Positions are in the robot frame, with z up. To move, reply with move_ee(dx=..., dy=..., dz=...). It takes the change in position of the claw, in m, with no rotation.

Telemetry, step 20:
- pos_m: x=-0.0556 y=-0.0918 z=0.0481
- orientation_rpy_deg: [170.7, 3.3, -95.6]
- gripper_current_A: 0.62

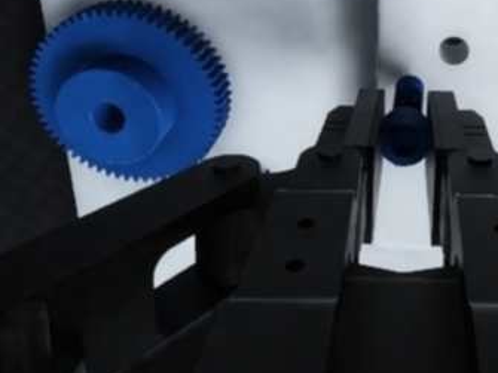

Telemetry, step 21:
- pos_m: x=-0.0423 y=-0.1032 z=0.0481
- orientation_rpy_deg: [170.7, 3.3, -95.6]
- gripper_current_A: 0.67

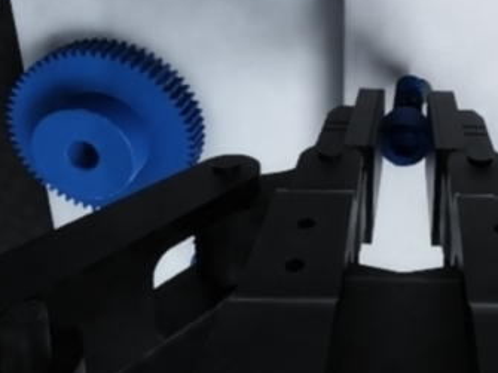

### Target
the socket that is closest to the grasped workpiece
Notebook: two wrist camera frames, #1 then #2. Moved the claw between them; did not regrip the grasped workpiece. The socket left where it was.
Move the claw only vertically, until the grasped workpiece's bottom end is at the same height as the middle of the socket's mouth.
move_ee(dx=0.0000, dy=0.0000, dz=-0.0053)
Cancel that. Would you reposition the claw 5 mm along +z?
move_ee(dx=0.0000, dy=0.0000, dz=0.0050)
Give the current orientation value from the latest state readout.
[170.7, 3.3, -95.6]
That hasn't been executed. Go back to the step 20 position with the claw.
move_ee(dx=-0.0133, dy=0.0114, dz=0.0000)
